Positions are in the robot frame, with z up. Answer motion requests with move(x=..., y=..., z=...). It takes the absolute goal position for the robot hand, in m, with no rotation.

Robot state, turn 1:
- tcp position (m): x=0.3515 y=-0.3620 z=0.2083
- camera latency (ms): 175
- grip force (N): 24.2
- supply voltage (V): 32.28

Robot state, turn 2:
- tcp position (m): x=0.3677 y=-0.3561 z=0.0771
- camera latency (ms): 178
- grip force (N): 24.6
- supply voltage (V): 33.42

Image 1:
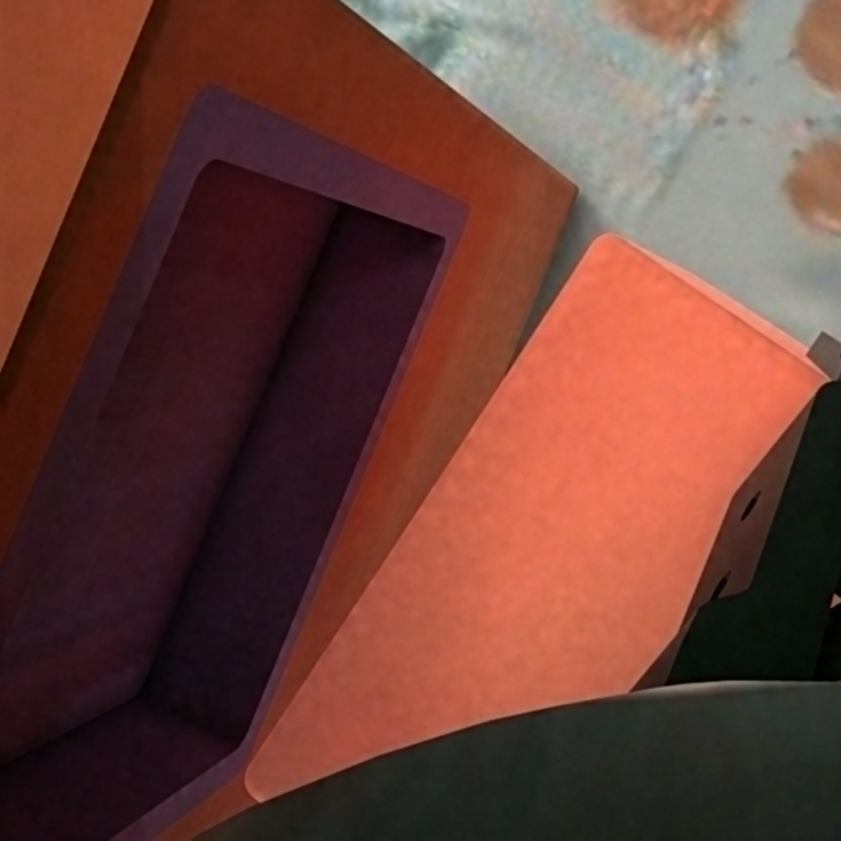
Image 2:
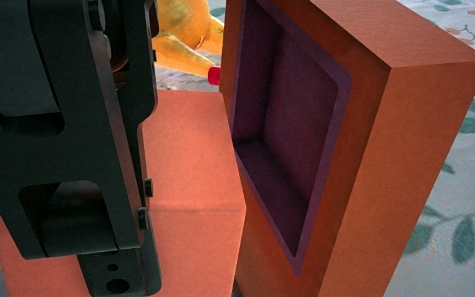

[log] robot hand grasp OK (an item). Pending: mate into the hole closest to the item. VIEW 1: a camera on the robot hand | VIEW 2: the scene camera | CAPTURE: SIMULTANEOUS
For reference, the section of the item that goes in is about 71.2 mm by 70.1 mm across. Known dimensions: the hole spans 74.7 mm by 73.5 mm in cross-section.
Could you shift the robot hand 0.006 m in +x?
move(x=0.3737, y=-0.3561, z=0.0771)
